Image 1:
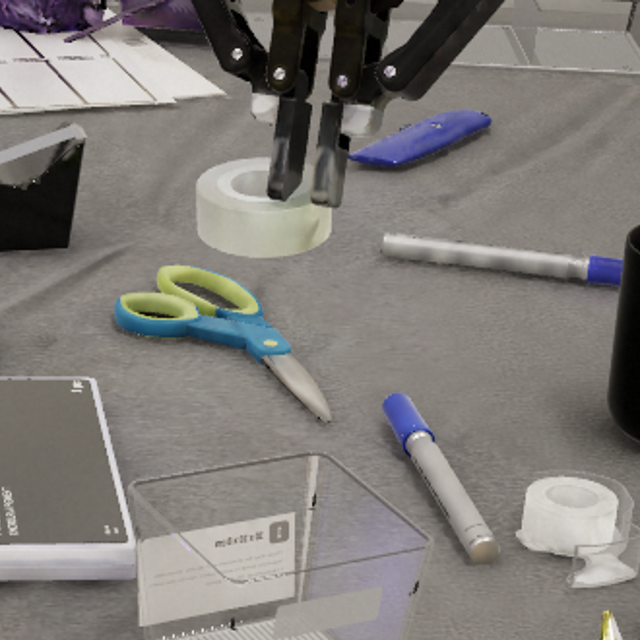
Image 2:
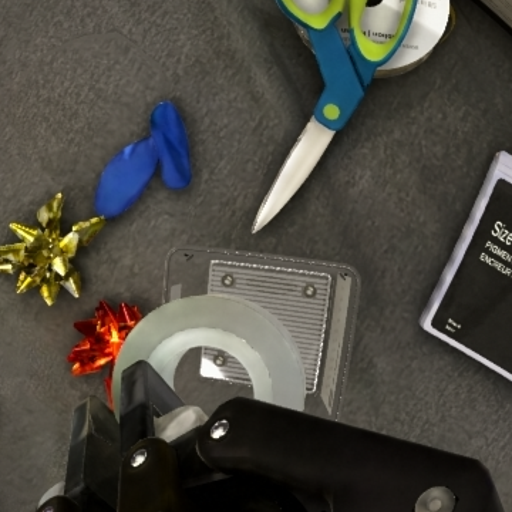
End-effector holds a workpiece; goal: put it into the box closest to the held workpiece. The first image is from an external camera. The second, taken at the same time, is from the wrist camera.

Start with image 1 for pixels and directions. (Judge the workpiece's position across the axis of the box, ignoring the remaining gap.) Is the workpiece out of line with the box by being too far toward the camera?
Yes

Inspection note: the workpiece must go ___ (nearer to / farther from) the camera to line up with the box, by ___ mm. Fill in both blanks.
Farther from, 9.7 mm

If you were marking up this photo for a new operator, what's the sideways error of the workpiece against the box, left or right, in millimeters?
Left, 15.1 mm

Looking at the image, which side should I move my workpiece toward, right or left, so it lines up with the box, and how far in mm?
Right, 15.1 mm

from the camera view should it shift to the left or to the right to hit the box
to the right

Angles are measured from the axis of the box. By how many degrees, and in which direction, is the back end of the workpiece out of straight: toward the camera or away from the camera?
4°, toward the camera

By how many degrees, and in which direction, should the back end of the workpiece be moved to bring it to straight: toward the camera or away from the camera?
4°, away from the camera

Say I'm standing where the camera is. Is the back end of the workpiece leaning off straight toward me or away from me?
Toward

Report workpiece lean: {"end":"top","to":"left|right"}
{"end":"top","to":"left"}

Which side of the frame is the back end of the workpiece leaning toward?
Left

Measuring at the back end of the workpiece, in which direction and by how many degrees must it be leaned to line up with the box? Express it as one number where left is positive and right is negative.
-4°
